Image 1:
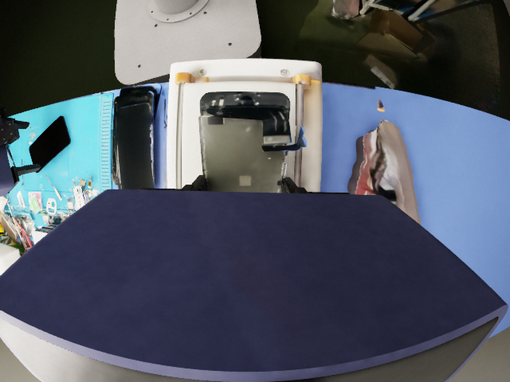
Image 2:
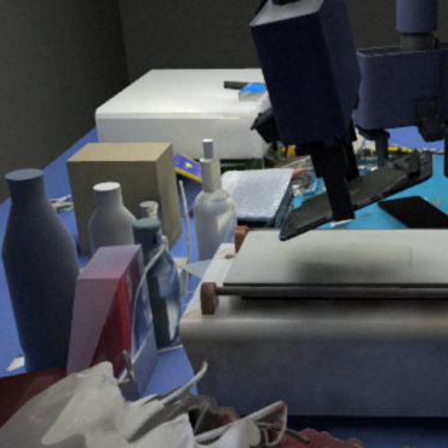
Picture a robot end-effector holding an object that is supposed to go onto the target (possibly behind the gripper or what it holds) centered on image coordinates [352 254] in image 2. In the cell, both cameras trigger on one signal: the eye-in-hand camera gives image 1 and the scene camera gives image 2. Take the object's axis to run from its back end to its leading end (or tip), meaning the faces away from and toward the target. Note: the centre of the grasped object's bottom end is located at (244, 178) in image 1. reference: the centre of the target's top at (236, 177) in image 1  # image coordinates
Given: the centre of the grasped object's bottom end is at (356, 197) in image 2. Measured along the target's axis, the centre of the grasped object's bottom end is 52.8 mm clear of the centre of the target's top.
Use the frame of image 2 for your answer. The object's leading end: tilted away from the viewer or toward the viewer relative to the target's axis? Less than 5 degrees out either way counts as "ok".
ok
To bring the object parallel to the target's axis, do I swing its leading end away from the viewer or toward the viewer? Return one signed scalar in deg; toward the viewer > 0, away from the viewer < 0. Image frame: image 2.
+1
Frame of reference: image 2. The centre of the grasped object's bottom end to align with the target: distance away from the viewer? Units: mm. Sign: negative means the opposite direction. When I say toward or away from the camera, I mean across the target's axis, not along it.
+11.1
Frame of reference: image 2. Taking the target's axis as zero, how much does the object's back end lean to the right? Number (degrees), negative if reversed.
-25
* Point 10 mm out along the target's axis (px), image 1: (235, 178)
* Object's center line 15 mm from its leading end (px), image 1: (244, 188)
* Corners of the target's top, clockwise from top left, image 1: (183, 82), (296, 82), (289, 269), (186, 265)
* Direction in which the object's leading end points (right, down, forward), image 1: [-0.03, -0.55, 0.83]
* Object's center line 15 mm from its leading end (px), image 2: (348, 181)
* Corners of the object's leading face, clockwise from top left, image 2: (288, 214), (432, 151), (433, 178), (278, 245)
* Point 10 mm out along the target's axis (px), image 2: (352, 243)
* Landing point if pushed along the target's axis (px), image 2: (358, 259)
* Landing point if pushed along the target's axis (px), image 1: (247, 172)
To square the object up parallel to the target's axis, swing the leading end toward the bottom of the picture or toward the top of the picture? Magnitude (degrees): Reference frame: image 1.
Down, 25 degrees
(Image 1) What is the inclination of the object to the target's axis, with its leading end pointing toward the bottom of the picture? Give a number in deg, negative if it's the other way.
-25
